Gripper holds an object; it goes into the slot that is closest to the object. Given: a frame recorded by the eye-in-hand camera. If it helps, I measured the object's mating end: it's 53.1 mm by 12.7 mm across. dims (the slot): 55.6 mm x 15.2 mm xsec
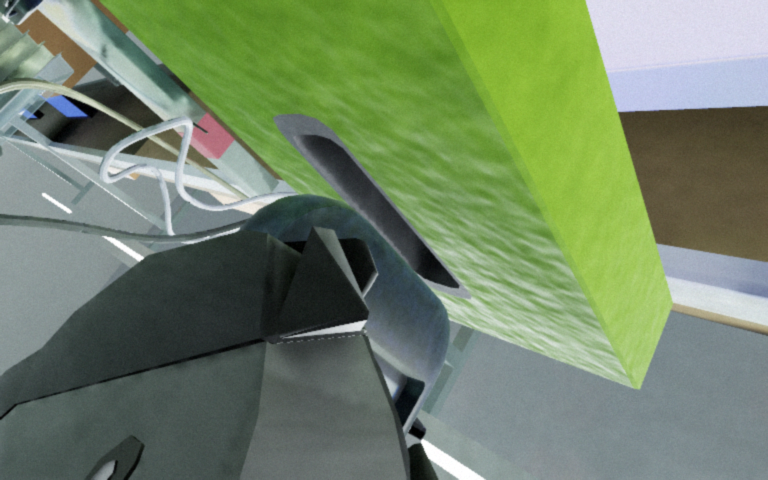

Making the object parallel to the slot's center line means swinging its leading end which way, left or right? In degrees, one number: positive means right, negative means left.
0
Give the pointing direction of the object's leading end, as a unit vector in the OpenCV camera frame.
[0.52, -0.81, 0.29]
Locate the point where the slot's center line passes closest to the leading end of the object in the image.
(364, 256)
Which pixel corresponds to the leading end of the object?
(391, 254)
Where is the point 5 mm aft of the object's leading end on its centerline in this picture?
(378, 276)
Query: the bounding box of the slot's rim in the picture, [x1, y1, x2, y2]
[285, 134, 465, 292]
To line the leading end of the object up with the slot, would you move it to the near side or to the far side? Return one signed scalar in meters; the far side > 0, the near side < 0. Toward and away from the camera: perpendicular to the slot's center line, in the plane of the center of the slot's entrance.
0.0126
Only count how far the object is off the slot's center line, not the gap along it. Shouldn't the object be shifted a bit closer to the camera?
No
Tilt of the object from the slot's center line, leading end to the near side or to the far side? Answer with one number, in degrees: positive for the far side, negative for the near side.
0
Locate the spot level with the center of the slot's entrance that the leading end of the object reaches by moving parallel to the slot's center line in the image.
(415, 216)
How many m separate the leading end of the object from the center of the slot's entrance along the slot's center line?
0.0093 m
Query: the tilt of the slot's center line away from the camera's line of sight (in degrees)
71 degrees
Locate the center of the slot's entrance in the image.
(385, 222)
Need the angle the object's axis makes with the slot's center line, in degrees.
0 degrees
